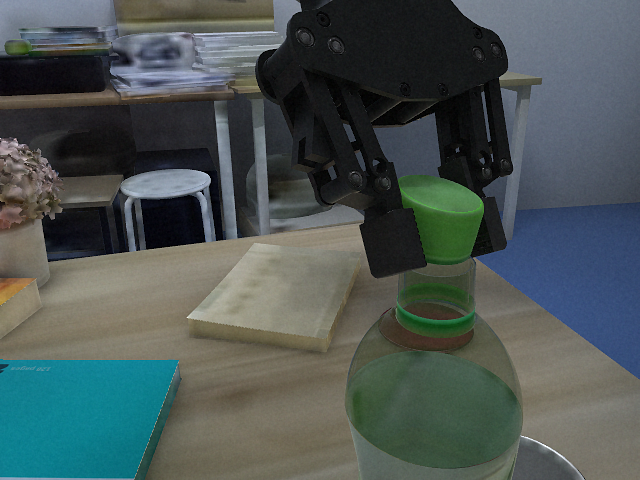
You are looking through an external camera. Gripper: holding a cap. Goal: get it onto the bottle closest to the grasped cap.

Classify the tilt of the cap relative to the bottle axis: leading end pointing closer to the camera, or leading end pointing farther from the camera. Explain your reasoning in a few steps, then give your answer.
If it were straight, the cap would be seen about 68° from end-on
It's seen about 64° from end-on
Its upper end leans 68 - 64 = 4° closer to the camera, so its leading end points farther from the camera
So: Farther
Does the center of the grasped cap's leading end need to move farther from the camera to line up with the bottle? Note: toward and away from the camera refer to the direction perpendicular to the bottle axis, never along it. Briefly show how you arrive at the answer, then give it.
Leading end at (425, 240), bottle at (437, 261)
Gap along the axis ≈ 5.7 mm
Pushed straight on, it lands at (424, 256)
Its miss has a component of 4.3 px farther from the camera
Scale that way ≈ 1.24 px/mm
Offset = 4.3 / 1.24 = 3.5 mm
So: No
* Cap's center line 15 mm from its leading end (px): (438, 200)
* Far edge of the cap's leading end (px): (428, 221)
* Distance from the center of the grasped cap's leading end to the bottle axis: 5.4 mm
